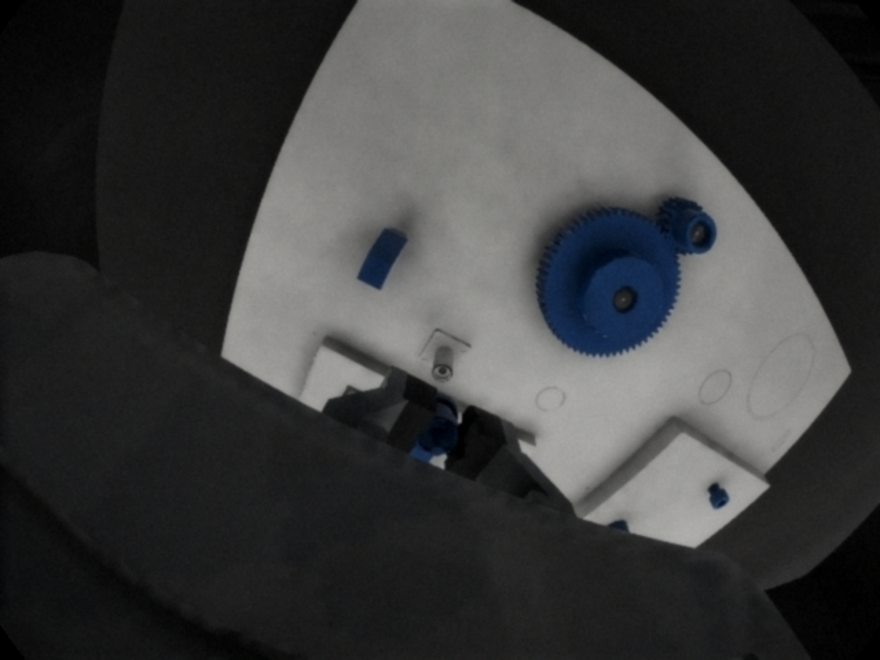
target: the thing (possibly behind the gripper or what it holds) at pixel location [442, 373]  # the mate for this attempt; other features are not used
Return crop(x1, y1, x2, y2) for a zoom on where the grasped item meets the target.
crop(340, 340, 530, 530)
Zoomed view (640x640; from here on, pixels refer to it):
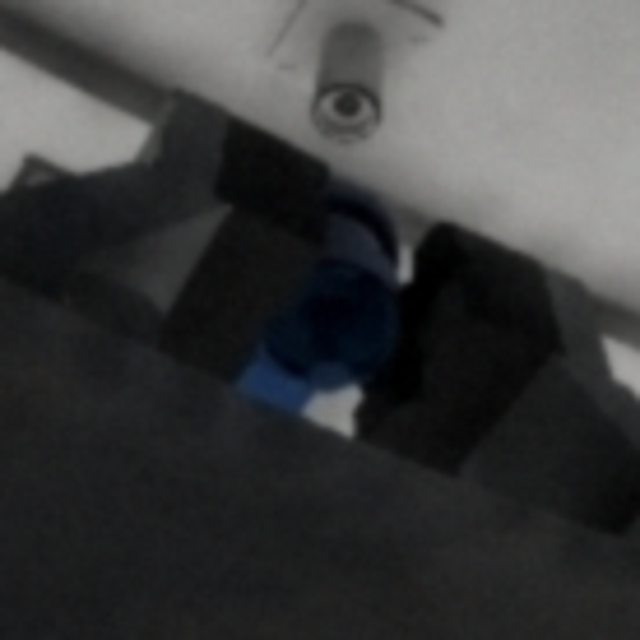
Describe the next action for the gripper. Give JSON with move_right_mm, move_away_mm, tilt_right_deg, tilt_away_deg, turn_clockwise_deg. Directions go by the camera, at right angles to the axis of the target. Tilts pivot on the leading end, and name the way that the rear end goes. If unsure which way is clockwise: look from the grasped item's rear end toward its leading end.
{"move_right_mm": 1.0, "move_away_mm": 5.0, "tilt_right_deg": -4, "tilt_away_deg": 12, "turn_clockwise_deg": 0}
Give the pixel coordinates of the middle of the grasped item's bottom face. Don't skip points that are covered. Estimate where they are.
(322, 245)
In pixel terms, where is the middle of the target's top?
(346, 115)
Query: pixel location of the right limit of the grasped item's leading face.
(397, 250)
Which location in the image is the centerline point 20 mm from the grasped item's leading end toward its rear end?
(326, 360)
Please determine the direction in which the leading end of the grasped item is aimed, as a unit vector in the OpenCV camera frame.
[-0.03, -0.27, 0.96]
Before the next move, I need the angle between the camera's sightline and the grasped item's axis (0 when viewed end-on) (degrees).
29°
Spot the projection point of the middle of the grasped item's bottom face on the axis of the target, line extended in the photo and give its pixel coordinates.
(327, 284)
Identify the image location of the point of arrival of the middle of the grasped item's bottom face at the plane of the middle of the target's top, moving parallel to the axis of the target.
(342, 79)
